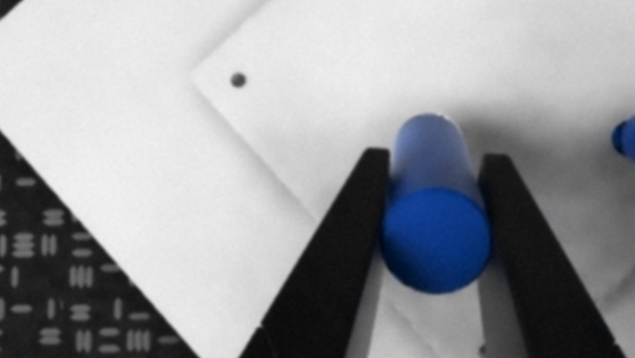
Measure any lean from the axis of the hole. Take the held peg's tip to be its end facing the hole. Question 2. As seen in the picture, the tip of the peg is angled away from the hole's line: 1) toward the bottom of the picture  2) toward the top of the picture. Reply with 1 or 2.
2
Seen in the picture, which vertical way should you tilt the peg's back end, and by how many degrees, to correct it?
Up, 12°
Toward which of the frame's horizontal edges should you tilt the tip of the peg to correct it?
Toward the bottom edge
